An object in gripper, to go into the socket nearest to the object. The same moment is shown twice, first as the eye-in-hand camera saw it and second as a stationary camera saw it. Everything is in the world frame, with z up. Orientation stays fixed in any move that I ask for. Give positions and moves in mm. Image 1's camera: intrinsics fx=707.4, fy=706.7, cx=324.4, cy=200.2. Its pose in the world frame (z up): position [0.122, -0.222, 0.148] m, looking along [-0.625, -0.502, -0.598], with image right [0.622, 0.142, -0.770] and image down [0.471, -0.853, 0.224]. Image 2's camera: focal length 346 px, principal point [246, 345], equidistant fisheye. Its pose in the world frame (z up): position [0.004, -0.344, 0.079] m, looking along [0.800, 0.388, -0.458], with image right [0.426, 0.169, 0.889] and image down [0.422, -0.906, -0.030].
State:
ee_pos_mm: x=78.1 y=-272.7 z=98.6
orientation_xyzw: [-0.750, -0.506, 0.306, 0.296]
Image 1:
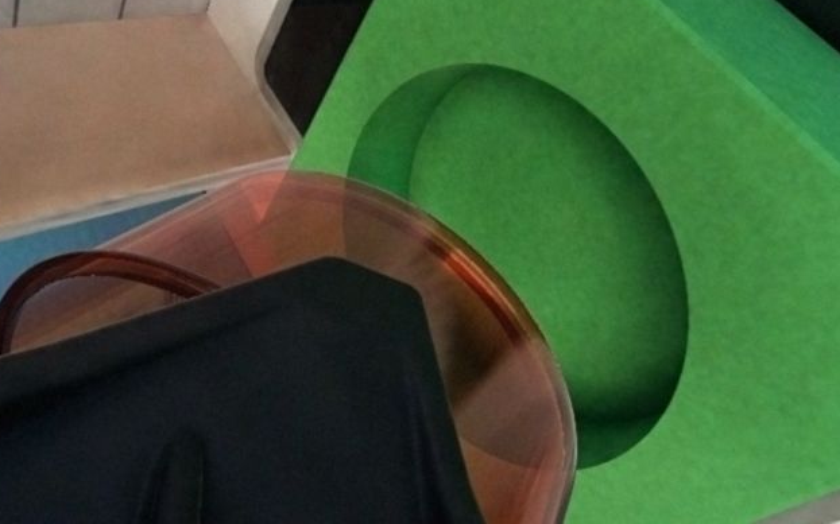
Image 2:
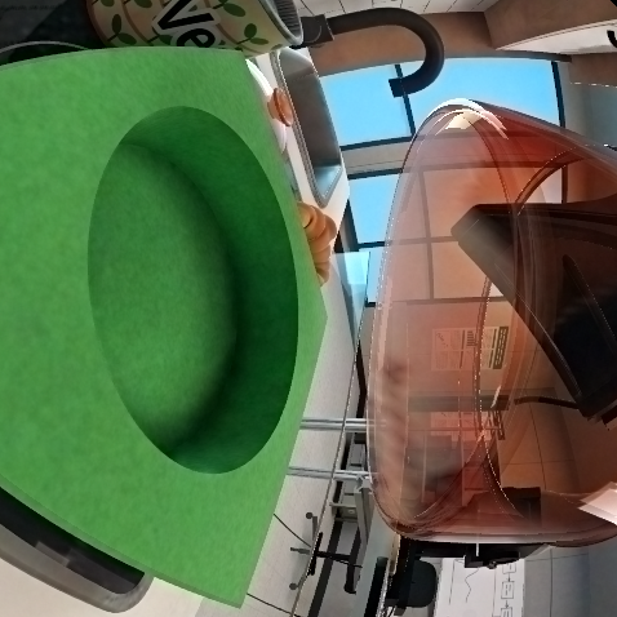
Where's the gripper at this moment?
x=78.1 y=-272.7 z=98.6
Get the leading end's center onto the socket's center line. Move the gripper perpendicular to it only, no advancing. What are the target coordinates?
x=75.1 y=-264.3 z=98.6
